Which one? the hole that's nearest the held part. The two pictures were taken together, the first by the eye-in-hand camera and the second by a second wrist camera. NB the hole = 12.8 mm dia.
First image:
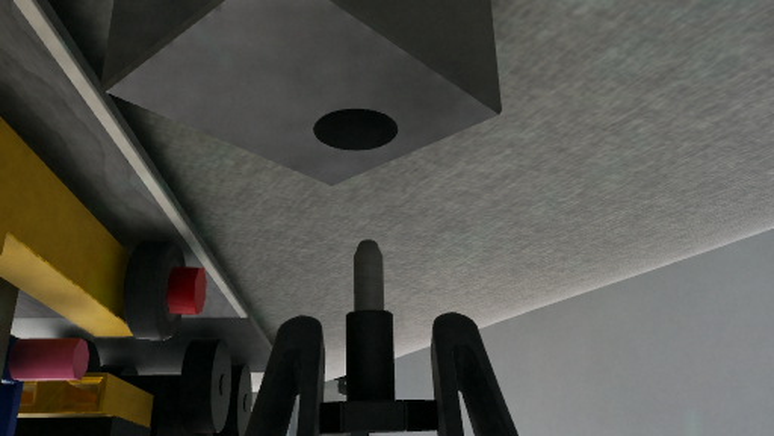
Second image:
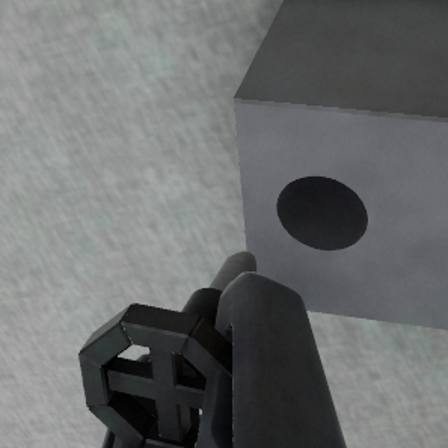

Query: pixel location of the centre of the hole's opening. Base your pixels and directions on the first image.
(355, 130)
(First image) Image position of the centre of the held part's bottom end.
(368, 241)
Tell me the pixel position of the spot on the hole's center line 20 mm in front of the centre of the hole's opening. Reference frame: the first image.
(356, 255)
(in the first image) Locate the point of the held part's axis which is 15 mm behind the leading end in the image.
(369, 340)
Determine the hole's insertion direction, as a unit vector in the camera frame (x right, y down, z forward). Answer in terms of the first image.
[-0.02, -0.93, 0.38]
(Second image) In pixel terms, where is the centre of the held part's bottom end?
(247, 258)
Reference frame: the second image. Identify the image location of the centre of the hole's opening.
(321, 214)
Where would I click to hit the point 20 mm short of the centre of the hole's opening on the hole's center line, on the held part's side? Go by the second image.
(286, 309)
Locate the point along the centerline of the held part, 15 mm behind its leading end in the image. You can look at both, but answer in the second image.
(204, 329)
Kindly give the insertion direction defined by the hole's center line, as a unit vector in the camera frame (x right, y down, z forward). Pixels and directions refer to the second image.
[0.28, -0.60, 0.75]
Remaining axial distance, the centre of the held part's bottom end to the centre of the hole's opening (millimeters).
15.3 mm
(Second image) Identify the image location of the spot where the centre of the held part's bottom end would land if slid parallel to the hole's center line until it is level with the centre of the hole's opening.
(276, 188)
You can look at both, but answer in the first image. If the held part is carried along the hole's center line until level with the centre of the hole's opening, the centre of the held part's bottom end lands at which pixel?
(366, 152)
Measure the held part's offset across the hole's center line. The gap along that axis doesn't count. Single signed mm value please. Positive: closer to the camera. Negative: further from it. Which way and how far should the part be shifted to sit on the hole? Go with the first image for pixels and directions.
6.9
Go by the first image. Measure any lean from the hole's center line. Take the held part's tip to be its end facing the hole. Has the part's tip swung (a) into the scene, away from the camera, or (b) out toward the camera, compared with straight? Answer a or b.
b
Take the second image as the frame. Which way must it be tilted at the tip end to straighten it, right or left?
left
